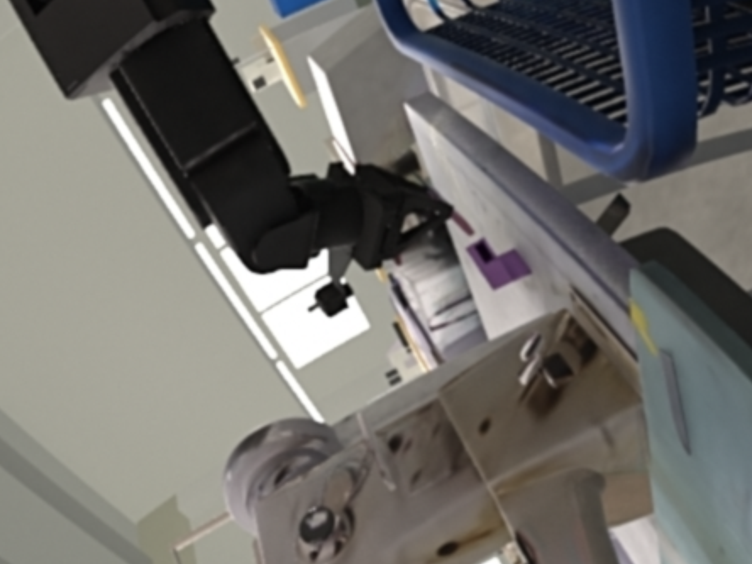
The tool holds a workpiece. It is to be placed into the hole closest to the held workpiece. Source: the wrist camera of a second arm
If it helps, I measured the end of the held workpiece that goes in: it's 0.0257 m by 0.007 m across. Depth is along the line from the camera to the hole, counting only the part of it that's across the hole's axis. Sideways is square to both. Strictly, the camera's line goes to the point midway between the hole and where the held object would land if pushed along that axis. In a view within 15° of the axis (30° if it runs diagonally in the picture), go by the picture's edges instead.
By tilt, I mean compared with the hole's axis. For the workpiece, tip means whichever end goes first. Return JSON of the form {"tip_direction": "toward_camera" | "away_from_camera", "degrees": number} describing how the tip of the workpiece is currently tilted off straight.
{"tip_direction": "away_from_camera", "degrees": 2.4}
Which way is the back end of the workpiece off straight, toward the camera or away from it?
Toward the camera, by 2.4°.
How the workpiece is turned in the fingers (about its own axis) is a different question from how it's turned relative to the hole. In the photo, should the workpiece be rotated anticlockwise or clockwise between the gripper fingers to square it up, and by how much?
It should be rotated 9.1° anticlockwise between the fingers.
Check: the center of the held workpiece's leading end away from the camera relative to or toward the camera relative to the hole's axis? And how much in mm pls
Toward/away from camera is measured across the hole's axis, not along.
Unclear from this view: probably between 4 mm toward and 7 mm away. I'd look again from closer, or from another side.
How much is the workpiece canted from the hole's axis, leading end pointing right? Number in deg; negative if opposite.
7.3
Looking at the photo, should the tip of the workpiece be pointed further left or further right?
It should be pointed further left.
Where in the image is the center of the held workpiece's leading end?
[470, 231]
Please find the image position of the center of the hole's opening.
[484, 252]
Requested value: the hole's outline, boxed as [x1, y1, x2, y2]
[474, 242, 493, 262]
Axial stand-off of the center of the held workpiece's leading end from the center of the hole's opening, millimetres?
Can't tell exactly from this far: probably 8 to 83 mm. A closer look would settle it.
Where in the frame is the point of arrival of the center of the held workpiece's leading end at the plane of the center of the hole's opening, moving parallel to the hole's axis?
[483, 251]
